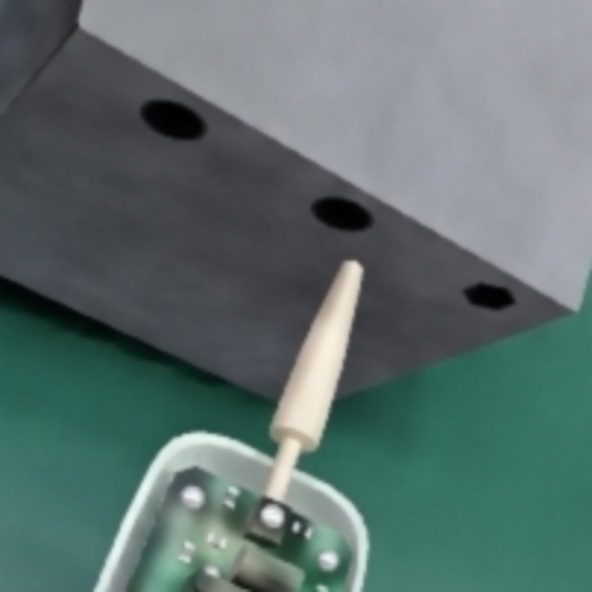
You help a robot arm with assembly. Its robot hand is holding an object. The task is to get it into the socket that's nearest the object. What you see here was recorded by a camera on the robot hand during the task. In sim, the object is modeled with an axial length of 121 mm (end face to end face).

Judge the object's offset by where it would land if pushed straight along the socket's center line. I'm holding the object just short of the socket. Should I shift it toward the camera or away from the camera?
I should shift it away from the camera.
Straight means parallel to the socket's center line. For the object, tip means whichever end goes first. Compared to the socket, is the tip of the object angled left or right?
Right.
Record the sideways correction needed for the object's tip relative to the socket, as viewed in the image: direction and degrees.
Left, 4°
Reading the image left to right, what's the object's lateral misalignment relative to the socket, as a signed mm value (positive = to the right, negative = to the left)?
+3.1 mm
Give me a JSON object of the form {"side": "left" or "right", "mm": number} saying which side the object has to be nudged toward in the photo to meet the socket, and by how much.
{"side": "left", "mm": 3.1}
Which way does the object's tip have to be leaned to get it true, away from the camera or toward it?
Toward
